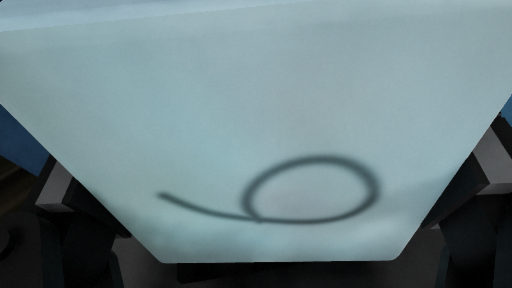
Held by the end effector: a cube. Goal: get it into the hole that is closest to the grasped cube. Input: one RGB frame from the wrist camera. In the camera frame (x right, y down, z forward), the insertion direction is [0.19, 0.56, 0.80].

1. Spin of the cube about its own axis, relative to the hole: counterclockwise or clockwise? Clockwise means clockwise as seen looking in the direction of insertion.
Clockwise

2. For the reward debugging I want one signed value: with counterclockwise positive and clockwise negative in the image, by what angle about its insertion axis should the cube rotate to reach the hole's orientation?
7°

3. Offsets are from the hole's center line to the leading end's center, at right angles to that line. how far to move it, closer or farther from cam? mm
farther, 4.4 mm

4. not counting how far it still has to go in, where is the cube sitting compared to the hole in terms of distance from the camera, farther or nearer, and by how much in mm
nearer, 4.4 mm

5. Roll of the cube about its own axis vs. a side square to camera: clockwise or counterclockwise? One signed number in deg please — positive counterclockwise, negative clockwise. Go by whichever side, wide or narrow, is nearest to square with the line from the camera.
-2

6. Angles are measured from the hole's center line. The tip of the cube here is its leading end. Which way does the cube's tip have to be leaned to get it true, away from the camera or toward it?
Away
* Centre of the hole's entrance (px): (262, 174)
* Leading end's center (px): (271, 168)
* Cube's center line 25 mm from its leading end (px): (267, 119)
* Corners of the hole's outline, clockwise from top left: (183, 126), (324, 95), (384, 249), (175, 285)
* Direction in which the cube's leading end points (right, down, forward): [0.09, 0.69, 0.72]
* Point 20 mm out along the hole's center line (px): (253, 149)
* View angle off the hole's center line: 30 degrees
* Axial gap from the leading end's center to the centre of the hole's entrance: 10.2 mm
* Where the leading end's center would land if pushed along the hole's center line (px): (274, 180)
